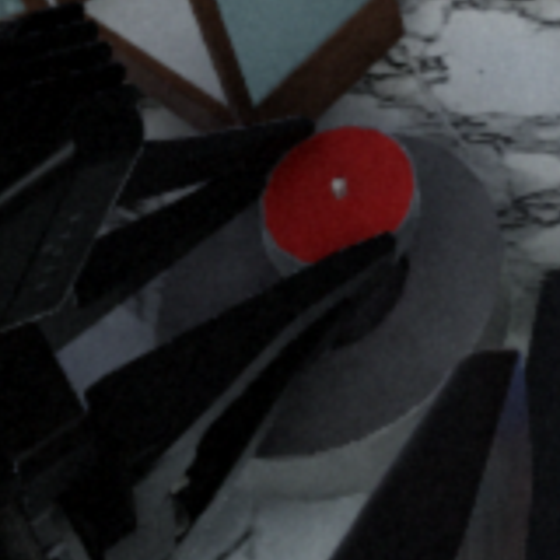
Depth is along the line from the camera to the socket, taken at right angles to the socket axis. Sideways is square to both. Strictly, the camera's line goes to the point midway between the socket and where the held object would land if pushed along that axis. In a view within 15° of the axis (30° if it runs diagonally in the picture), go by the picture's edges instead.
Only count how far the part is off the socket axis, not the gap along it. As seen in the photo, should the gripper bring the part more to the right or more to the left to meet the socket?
It should bring it more to the left.
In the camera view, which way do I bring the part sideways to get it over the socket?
To the left
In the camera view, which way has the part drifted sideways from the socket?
To the right
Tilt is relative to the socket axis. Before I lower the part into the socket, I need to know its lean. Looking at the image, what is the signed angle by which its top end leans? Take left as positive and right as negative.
-4°
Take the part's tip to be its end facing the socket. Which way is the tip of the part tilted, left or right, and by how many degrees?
Left, 4 degrees
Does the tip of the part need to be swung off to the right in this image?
Yes.
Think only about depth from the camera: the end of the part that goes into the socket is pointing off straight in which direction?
Away from the camera
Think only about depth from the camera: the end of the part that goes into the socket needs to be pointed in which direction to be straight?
Toward the camera
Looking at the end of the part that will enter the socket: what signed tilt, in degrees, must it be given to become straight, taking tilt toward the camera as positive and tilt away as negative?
7°
